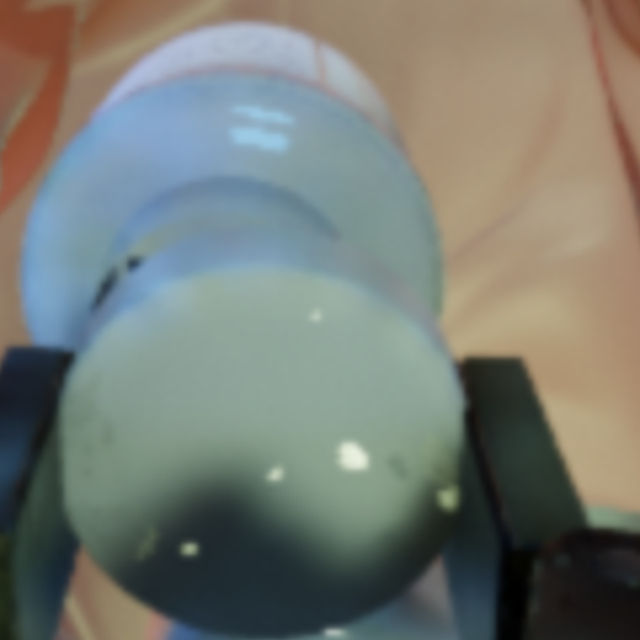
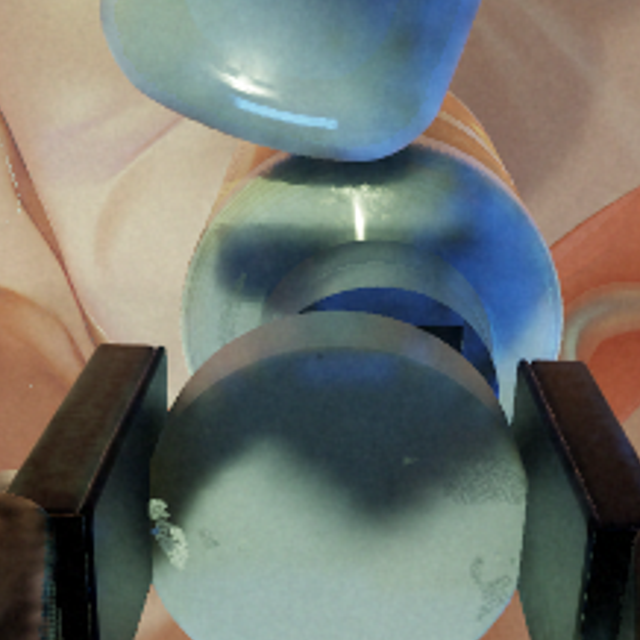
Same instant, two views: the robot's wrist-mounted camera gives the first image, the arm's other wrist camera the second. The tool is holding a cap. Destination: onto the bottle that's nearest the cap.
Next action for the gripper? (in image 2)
Tilt the cap's back end 3 degrees away from the camera, pivoting on its leading end. Shift the cap 4.8 mm right. Then guide it straight on.
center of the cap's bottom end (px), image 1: (262, 412)
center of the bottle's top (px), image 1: (223, 345)
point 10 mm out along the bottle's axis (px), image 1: (218, 375)
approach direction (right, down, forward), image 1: [0.07, -0.30, 0.95]
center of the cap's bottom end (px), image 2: (337, 481)
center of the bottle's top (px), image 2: (376, 401)
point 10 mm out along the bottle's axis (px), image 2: (378, 439)
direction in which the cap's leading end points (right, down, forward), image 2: [-0.03, -0.35, 0.94]
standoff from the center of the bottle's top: 20.3 mm
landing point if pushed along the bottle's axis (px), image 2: (338, 399)
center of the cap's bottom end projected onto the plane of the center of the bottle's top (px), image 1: (265, 347)
